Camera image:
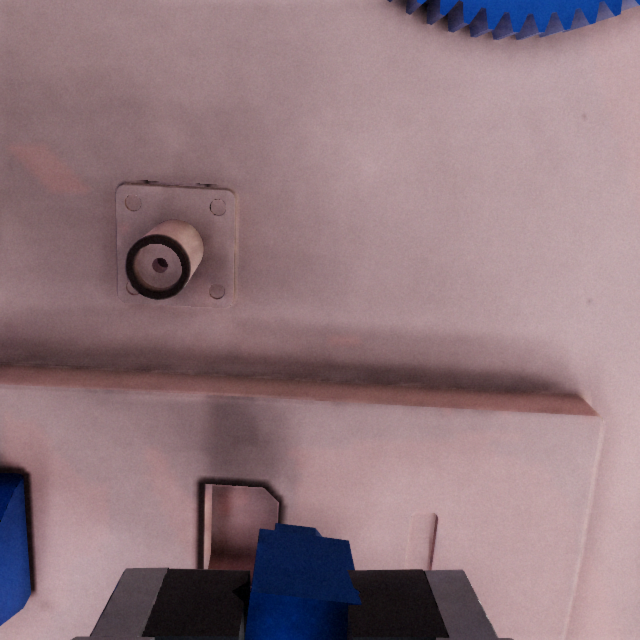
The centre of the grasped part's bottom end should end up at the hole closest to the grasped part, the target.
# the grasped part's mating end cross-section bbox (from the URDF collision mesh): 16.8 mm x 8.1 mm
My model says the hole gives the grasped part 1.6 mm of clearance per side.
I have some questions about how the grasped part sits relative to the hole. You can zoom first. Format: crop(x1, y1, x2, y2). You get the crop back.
crop(130, 310, 460, 640)
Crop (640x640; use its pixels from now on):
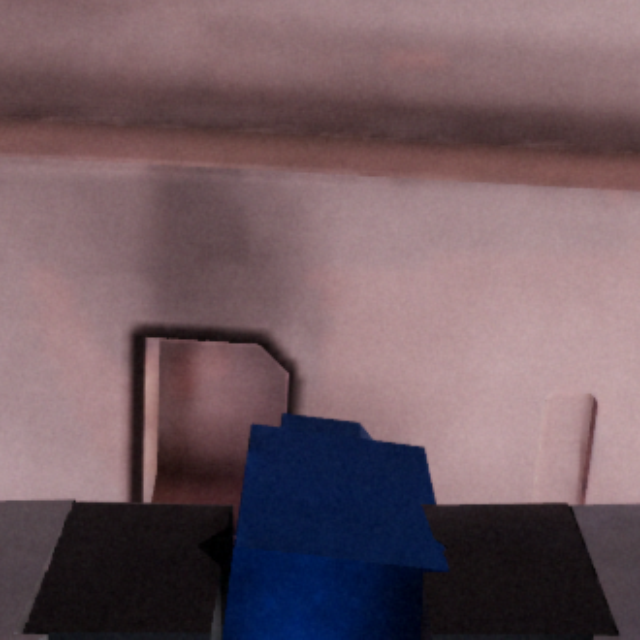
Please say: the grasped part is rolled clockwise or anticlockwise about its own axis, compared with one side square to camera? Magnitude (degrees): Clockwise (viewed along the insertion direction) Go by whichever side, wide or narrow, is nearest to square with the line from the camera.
clockwise, 6°
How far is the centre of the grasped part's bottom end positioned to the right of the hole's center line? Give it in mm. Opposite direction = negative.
+9
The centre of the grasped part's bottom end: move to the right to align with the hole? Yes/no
no
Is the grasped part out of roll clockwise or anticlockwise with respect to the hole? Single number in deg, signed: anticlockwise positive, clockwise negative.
-4
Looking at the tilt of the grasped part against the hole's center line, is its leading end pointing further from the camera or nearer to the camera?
further
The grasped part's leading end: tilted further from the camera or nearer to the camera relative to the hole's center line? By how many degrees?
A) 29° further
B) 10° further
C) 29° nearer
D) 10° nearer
B
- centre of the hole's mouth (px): [213, 453]
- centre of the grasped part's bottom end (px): [320, 526]
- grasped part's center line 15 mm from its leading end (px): [318, 637]
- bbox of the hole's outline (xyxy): [140, 340, 287, 560]
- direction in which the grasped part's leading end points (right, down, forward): [-0.03, -0.10, 0.99]
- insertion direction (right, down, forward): [-0.02, -0.27, 0.96]
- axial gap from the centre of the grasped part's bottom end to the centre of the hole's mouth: 9 mm
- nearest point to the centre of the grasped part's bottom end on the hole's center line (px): [202, 525]
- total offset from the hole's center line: 9 mm
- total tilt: 10°
